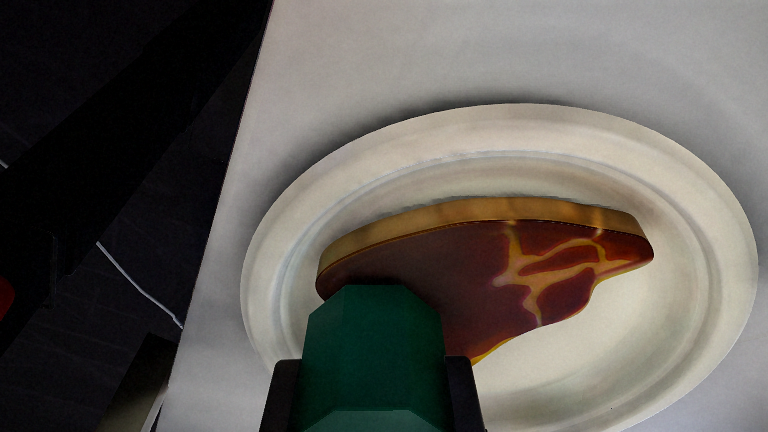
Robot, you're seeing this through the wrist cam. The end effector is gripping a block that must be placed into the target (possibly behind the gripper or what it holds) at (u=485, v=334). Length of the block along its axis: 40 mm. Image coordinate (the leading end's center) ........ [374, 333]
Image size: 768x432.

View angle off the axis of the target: 51.0°
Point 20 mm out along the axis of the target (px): [494, 391]
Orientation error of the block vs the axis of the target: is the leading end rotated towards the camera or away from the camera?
Away
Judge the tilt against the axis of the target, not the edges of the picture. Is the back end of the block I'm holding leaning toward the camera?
Yes.
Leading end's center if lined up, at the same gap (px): [488, 352]
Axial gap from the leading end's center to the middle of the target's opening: 6.7 mm
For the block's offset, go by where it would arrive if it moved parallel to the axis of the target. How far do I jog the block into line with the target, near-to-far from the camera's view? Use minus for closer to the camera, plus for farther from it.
+9.5 mm
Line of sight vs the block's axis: 44.8°
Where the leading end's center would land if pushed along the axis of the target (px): [376, 315]
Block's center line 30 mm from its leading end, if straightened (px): [367, 430]
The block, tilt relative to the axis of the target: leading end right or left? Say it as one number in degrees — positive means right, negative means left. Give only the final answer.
-3.6
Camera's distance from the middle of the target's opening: 16.3 cm
